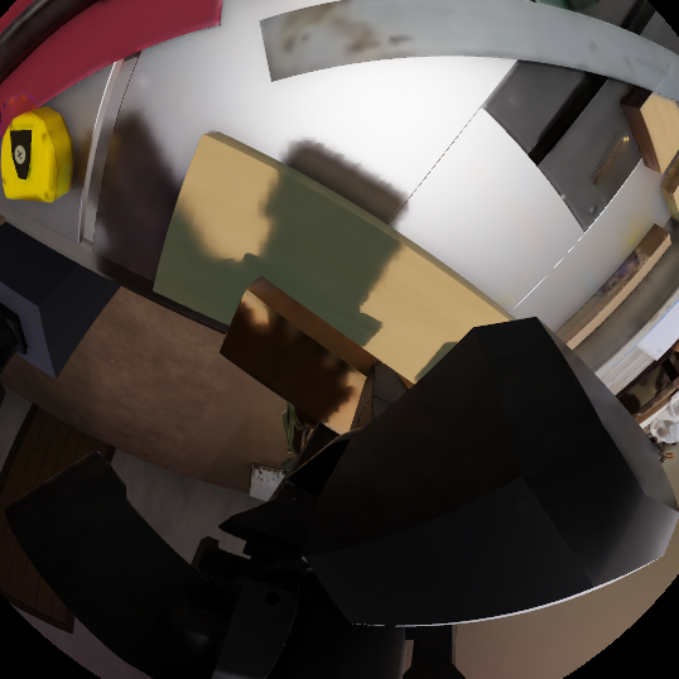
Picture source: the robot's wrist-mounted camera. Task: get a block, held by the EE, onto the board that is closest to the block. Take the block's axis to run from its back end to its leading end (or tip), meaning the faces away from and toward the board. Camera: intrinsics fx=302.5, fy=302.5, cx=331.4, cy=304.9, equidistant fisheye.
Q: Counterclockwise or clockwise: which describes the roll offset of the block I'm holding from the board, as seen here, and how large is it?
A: Counterclockwise, 3°.

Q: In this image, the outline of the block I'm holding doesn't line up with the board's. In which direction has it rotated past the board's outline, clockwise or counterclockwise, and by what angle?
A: Counterclockwise, 3°.

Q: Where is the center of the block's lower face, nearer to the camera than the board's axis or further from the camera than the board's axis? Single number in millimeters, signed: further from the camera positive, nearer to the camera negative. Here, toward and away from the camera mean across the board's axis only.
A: -5

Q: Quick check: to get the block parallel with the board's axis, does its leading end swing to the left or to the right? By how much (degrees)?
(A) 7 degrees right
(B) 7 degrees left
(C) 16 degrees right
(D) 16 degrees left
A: D

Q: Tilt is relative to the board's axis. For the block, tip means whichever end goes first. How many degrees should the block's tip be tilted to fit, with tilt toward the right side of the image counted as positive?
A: -16°

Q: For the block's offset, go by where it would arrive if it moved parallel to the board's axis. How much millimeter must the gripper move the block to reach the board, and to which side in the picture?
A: 26 mm to the right

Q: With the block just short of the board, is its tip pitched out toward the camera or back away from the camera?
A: Back away from the camera

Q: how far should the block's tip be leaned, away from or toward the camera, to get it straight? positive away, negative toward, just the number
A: -14°

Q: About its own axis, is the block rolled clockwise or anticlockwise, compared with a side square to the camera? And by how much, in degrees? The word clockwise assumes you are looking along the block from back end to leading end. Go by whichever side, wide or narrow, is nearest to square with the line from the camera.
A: Clockwise, 7 degrees

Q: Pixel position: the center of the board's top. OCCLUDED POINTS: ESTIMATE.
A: x=367, y=318

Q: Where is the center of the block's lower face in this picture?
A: x=321, y=358

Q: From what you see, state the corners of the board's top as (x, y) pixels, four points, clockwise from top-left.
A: x=201, y=132, x=533, y=336, x=443, y=407, x=151, y=291

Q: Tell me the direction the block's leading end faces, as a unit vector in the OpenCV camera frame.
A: [0.28, -0.42, 0.86]

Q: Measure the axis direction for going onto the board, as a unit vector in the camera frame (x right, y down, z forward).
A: [-0.01, -0.63, 0.78]

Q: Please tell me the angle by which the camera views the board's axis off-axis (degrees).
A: 42 degrees

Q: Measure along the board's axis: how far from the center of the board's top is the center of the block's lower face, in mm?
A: 34 mm

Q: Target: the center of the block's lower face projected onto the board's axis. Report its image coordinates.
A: x=374, y=362

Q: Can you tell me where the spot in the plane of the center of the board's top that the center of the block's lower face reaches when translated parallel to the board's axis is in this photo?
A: x=322, y=314
